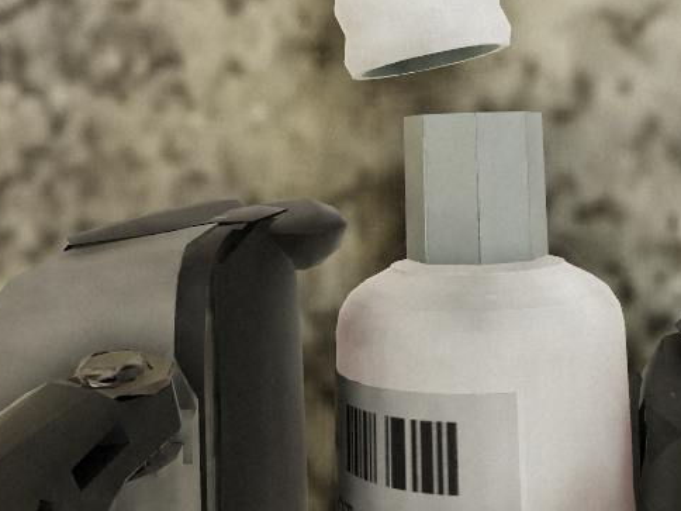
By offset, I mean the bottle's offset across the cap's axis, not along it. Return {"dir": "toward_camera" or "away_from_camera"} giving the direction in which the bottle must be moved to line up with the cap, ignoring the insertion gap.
{"dir": "away_from_camera"}
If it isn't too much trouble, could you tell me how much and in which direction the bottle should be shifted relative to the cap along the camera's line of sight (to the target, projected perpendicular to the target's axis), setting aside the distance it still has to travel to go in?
3.7 mm away from the camera
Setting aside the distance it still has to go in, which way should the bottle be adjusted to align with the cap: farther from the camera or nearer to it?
Farther
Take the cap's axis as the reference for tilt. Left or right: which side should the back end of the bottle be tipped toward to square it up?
Right
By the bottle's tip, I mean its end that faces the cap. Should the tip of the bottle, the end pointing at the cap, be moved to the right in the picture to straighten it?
No
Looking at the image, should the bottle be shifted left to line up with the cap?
Yes
